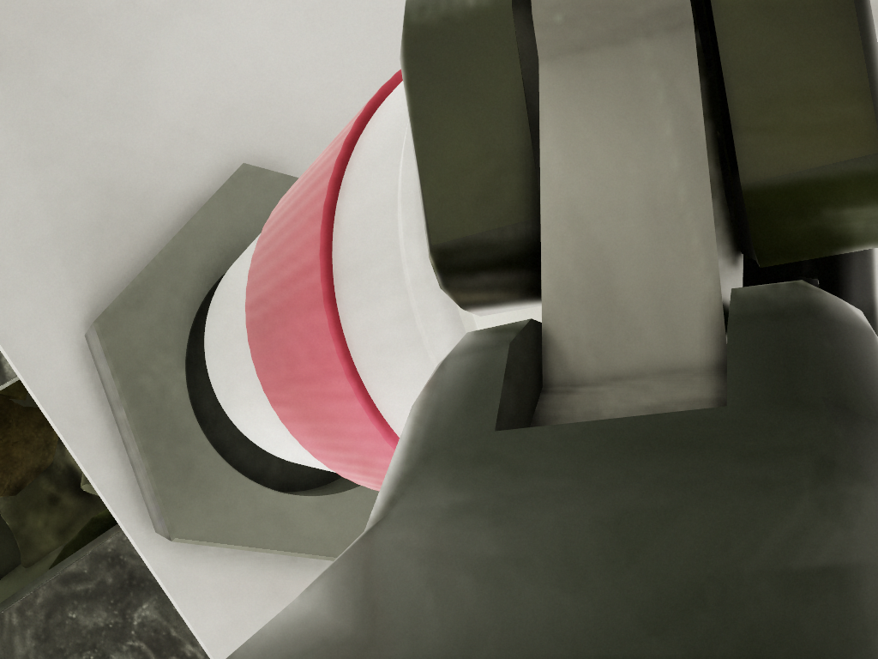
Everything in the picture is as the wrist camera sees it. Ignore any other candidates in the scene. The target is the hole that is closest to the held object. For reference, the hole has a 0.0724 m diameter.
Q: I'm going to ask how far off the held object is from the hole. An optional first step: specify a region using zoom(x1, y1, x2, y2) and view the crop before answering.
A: zoom(0, 20, 540, 560)
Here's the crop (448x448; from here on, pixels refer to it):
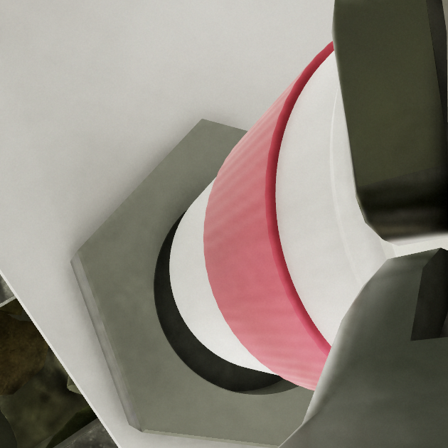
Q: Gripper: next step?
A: Swing the held object's tail end 3 degrees toward the camera, pivoting on its leading end. Shift the held object 5.1 mm down in the image and 3.1 mm toward the camera. Then guide it straight in.
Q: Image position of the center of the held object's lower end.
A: [268, 269]
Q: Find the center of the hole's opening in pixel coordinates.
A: [262, 287]
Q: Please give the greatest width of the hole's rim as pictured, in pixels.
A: 212 px
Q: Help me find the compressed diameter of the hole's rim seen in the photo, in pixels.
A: 204 px
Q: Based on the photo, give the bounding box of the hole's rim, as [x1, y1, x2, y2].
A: [153, 182, 359, 394]
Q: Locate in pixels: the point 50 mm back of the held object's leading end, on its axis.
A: [327, 251]
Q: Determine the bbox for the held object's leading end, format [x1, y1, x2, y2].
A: [168, 172, 358, 370]
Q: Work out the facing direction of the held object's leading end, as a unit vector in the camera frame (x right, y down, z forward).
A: [-0.44, 0.12, 0.89]
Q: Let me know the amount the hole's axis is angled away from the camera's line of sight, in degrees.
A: 17 degrees
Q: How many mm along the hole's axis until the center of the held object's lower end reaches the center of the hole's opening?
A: 2.9 mm
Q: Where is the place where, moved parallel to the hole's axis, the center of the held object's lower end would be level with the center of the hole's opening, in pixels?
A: [266, 270]
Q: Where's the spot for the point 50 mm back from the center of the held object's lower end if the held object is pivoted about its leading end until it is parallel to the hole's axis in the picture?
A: [320, 252]
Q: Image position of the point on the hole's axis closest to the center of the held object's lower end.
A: [264, 286]
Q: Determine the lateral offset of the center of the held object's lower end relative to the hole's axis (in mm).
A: 5.9 mm
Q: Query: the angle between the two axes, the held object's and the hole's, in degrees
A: 3 degrees
